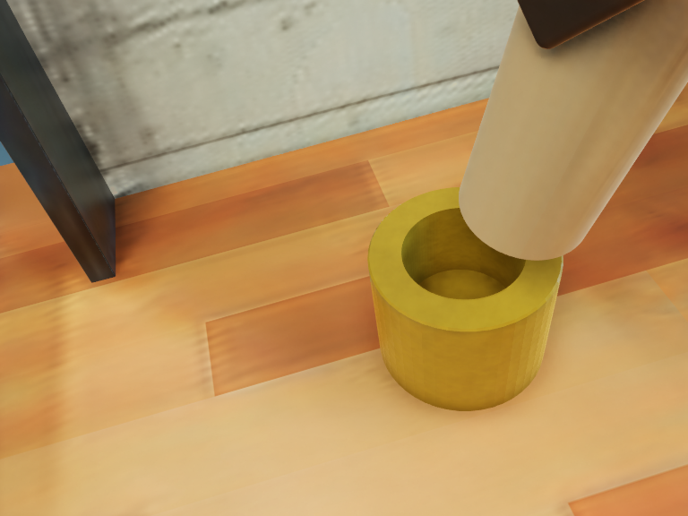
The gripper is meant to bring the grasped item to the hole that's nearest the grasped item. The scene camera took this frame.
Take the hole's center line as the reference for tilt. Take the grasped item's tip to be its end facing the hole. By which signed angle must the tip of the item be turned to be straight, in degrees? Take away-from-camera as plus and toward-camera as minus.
-6°
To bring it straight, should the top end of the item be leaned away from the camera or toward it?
Lean it 6 degrees away from the camera.
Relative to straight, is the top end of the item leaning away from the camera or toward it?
It leans 6 degrees toward the camera.
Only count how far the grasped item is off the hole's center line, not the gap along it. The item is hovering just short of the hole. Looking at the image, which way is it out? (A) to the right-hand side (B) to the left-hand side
A
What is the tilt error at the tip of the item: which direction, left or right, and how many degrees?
Left, 11°
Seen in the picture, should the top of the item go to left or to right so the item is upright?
left
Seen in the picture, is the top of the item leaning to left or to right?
right
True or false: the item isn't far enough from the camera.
True
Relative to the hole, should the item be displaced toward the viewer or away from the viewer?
Away from the viewer
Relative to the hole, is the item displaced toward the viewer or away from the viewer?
Toward the viewer
